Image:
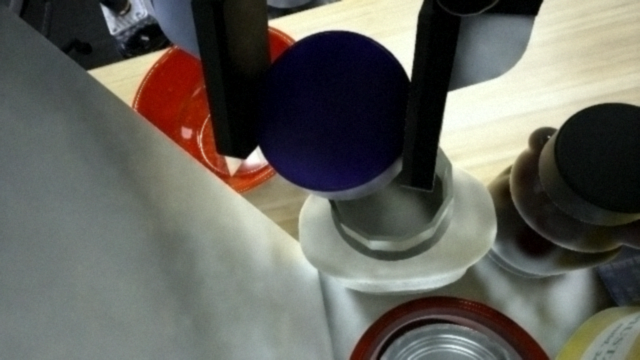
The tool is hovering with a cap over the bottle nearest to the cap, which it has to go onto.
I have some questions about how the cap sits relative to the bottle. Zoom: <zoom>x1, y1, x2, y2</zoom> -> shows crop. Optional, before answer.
<zoom>230, 0, 560, 330</zoom>
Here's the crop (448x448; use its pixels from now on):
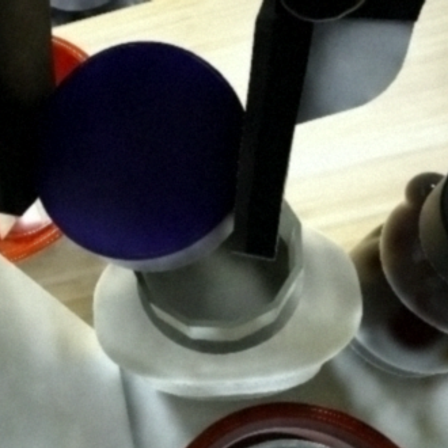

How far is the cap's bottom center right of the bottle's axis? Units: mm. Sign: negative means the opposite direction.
-9.2

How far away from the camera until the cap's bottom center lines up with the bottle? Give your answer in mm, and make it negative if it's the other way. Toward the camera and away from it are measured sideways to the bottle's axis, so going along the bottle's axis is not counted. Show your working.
Bottom at (152, 172), bottle at (213, 243)
Gap along the axis ≈ 7.7 mm
Pushed straight on, it lands at (157, 188)
Its miss has a component of 66.3 px away from the camera
Scale that way ≈ 4.25 px/mm
Offset = 66.3 / 4.25 = 15.6 mm
=> -15.6

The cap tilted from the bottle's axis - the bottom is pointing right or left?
Right

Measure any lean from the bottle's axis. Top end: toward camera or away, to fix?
away

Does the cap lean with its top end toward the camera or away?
toward

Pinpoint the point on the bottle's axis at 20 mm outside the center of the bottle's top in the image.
(209, 205)

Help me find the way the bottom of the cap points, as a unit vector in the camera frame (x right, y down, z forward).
[0.24, 0.13, 0.96]

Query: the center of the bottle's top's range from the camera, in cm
11.5 cm

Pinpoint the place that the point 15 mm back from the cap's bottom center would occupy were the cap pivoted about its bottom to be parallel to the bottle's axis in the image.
(140, 135)

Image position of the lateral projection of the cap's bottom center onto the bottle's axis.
(212, 230)

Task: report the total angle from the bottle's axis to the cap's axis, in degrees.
12°
